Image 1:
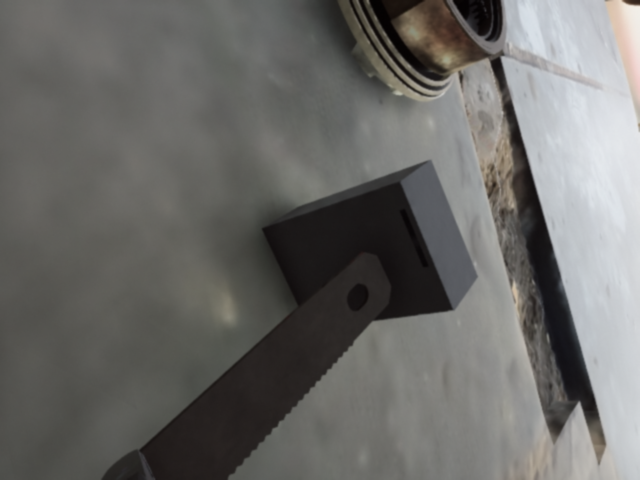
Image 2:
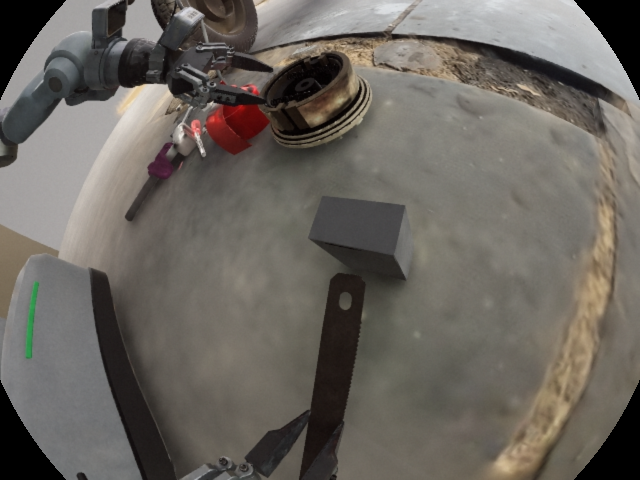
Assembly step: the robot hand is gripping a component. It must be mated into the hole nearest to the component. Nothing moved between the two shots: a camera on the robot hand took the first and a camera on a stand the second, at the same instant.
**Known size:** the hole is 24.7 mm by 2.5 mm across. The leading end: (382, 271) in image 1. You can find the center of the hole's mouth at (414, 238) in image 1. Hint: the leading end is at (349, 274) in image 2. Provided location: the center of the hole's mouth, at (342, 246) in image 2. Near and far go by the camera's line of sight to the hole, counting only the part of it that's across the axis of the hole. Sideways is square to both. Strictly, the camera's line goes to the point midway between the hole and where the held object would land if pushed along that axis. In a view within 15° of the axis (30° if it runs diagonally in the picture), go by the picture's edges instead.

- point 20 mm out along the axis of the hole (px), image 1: (391, 260)
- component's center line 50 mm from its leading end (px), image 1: (296, 356)
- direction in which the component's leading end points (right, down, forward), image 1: [0.63, -0.51, 0.58]
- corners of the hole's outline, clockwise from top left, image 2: (323, 242), (360, 249), (361, 251), (325, 243)
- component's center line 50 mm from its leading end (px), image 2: (337, 350)
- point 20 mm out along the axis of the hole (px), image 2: (332, 278)
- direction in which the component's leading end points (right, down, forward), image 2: [0.13, -0.99, 0.10]
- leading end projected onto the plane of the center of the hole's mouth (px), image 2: (355, 253)
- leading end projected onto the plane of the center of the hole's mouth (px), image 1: (398, 256)

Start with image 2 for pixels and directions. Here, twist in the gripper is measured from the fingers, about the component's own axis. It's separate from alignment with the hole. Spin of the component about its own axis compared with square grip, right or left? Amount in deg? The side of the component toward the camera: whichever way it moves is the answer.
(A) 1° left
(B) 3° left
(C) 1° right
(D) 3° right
D

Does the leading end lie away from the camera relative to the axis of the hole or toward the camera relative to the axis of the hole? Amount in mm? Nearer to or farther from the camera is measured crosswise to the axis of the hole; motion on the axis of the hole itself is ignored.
away, 7.0 mm

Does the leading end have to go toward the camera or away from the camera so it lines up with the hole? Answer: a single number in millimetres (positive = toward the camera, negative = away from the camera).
7.0

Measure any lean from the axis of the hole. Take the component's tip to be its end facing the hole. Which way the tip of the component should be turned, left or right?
It should be turned to the right.

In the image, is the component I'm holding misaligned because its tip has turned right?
No

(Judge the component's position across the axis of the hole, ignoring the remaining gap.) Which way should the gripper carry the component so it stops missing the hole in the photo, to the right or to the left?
It should carry it to the left.

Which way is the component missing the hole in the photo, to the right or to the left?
It's missing it to the right.

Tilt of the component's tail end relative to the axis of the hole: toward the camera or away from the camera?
away

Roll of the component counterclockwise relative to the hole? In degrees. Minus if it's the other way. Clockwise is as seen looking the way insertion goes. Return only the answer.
-4
